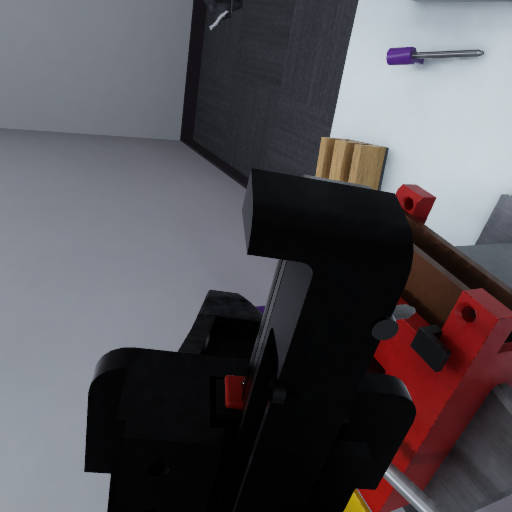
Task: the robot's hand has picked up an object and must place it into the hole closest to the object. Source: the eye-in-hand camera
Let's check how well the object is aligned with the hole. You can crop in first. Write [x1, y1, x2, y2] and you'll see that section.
[380, 230, 510, 360]
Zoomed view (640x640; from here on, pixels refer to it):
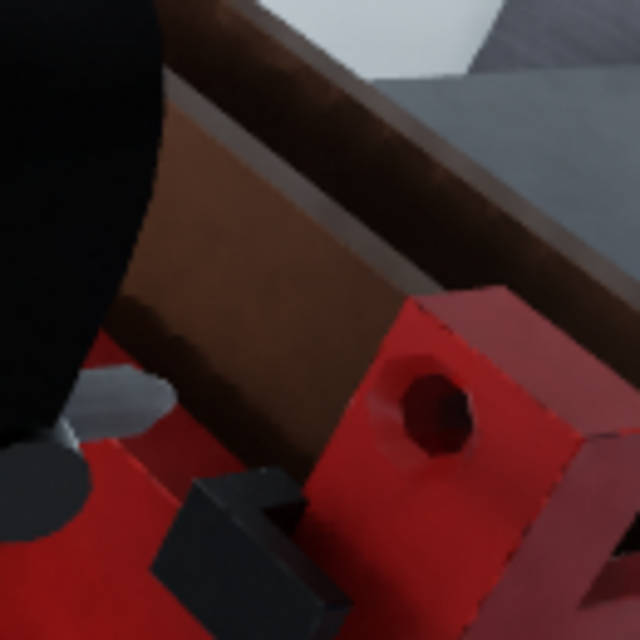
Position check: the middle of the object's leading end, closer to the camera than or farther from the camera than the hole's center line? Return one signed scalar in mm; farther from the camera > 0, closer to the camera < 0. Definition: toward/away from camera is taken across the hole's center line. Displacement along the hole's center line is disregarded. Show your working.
Leading end at (168, 395), hole at (421, 417)
Gap along the axis ≈ 28.2 mm
Pushed straight in, it lands at (390, 364)
Its miss has a component of 19.4 px farther from the camera
Scale that way ≈ 9.09 px/mm
Offset = 19.4 / 9.09 = 2.1 mm
Final answer: +2.1
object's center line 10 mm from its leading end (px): (80, 406)
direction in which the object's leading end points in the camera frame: [0.89, -0.04, 0.45]
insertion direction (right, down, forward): [0.88, -0.05, 0.47]
